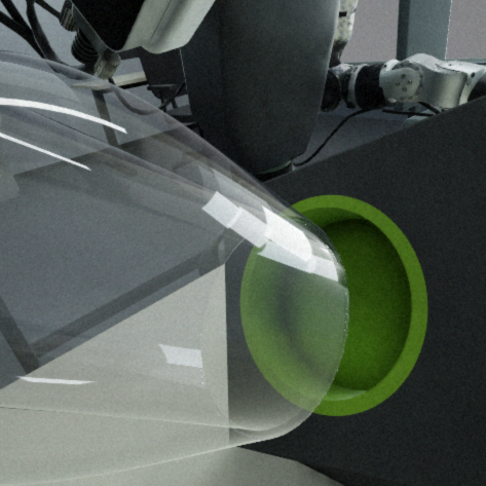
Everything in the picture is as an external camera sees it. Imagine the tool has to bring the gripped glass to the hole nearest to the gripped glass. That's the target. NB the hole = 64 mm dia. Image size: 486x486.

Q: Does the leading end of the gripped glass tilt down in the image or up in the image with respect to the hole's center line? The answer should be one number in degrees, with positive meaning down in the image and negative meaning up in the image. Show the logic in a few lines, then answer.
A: Leading end at (260, 316)
50 mm back along its center line: (67, 266)
If it were straight, that would be at (67, 317)
The difference has a component of 51.9 px up in the image
At about 5.64 px/mm, that's 51.9 / 5.64 = 9.2 mm
Its tail end leans asin(9.2 / 50) = 11° that way, so its leading end points down in the image
So: 11
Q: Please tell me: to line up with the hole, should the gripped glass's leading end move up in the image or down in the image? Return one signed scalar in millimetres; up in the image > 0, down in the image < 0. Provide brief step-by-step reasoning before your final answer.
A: Leading end at (260, 316), hole at (315, 298)
Gap along the axis ≈ 32.7 mm
Pushed straight in, it lands at (326, 316)
Its miss has a component of 17.2 px down in the image
Scale that way ≈ 3.03 px/mm
Offset = 17.2 / 3.03 = 5.7 mm
So: 5.7
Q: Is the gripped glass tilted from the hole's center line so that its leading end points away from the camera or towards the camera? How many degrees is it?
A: towards, 7 degrees
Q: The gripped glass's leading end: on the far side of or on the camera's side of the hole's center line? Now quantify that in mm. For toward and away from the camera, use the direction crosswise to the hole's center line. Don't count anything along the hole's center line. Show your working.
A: Leading end at (260, 316), hole at (315, 298)
Gap along the axis ≈ 32.7 mm
Pushed straight in, it lands at (326, 316)
Its miss has a component of 10.2 px towards the camera
Scale that way ≈ 2.55 px/mm
Offset = 10.2 / 2.55 = 4.0 mm
So: camera's side, 4.0 mm
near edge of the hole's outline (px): (411, 299)
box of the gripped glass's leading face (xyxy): [199, 215, 352, 440]
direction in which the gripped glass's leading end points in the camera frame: [0.75, 0.33, 0.57]
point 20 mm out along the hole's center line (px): (279, 296)
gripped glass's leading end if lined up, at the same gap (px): (250, 295)
